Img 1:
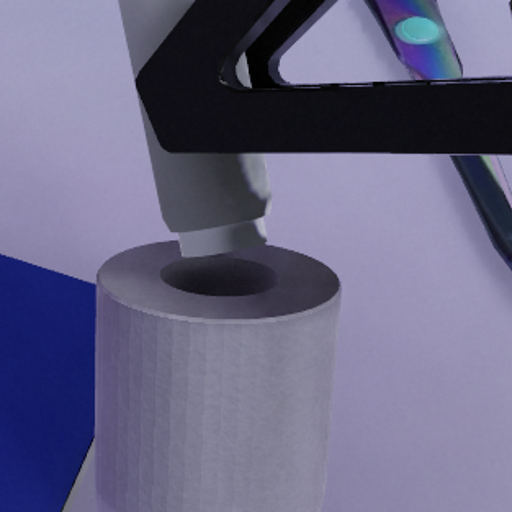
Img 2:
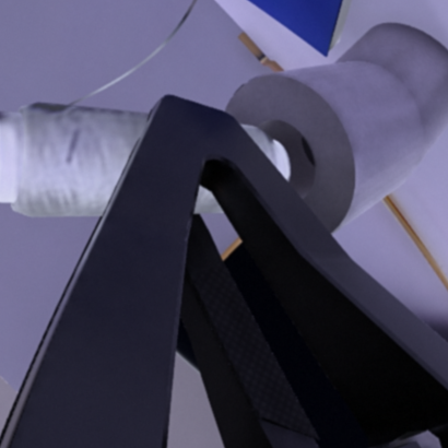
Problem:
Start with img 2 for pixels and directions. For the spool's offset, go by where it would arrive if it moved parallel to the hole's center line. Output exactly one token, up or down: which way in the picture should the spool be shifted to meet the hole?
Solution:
up

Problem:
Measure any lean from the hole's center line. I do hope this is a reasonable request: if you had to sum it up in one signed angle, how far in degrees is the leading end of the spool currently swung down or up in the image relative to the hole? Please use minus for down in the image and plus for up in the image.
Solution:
-18°

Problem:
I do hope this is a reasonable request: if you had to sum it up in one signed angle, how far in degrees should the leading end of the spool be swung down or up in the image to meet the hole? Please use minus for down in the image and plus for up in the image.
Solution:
+18°
